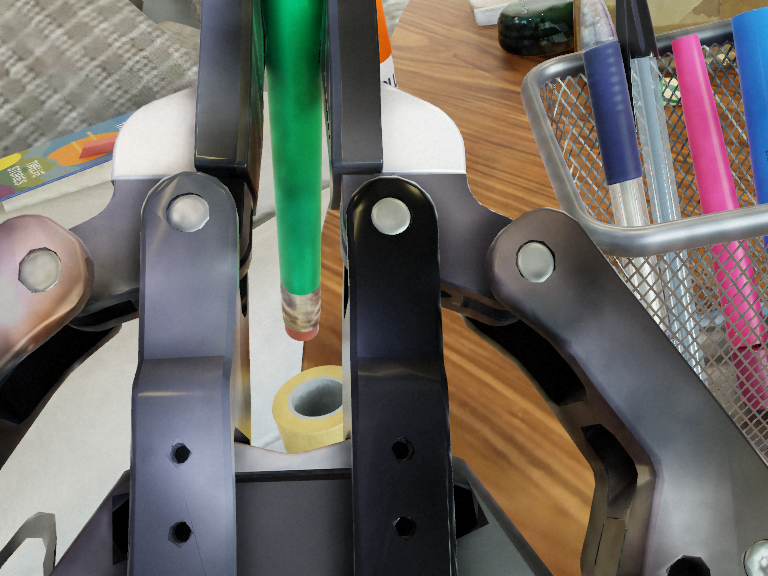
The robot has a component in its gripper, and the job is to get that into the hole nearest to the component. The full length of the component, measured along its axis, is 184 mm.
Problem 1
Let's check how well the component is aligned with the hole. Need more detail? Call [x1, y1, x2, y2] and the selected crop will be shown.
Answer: [170, 200, 460, 490]
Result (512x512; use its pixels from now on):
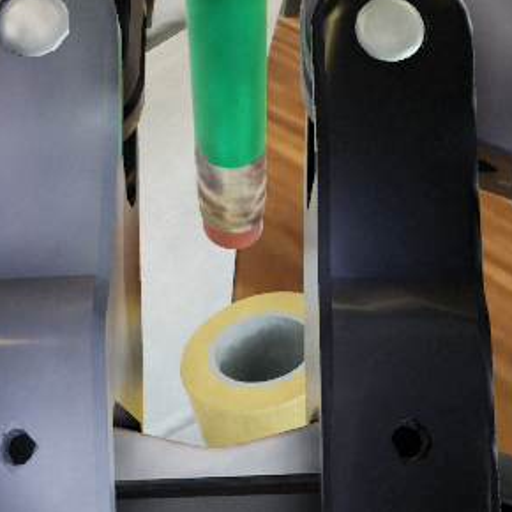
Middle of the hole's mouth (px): (262, 348)
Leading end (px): (232, 226)
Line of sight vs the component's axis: 27°
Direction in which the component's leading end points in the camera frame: [-0.06, 0.50, 0.87]
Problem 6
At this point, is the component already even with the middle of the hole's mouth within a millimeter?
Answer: No
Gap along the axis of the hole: 22.8 mm
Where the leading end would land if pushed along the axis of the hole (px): (268, 340)
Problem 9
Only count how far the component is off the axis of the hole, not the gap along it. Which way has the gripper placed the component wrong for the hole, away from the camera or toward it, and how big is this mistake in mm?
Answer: Away from the camera, 1.4 mm.
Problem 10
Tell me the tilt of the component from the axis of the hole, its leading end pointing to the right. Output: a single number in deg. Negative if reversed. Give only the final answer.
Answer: -6
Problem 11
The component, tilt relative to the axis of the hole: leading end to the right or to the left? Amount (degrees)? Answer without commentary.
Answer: Left, 6°
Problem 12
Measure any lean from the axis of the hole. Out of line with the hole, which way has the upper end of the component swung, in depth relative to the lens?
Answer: Toward the lens
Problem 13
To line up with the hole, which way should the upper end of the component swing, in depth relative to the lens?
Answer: Away from the lens
